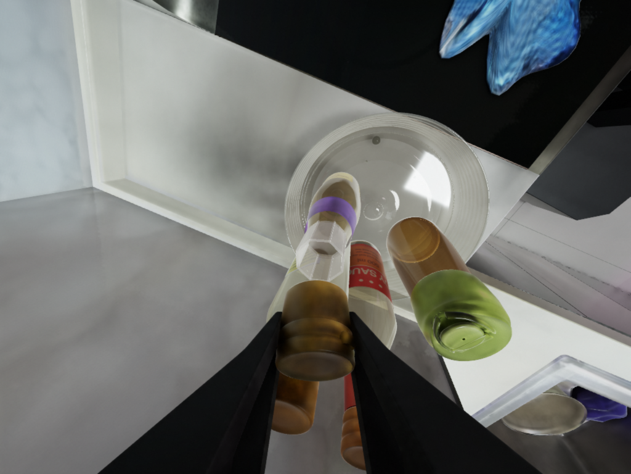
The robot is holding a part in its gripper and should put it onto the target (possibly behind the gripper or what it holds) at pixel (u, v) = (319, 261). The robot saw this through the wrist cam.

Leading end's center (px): (316, 300)
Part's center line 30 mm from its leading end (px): (315, 360)
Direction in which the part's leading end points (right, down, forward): [0.01, -0.61, 0.79]
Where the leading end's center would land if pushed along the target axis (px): (318, 288)
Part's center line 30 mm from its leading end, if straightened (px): (303, 349)
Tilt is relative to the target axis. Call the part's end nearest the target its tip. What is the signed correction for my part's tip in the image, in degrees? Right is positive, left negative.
11°
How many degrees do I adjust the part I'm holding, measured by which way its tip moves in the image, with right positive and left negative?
11°
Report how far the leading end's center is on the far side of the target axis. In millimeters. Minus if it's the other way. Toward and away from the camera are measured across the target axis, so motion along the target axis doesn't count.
+17.7
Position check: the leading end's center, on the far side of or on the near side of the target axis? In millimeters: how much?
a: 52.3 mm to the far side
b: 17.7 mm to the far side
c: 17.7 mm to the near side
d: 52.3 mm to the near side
b
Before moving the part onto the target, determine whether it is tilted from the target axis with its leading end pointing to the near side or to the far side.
Near side
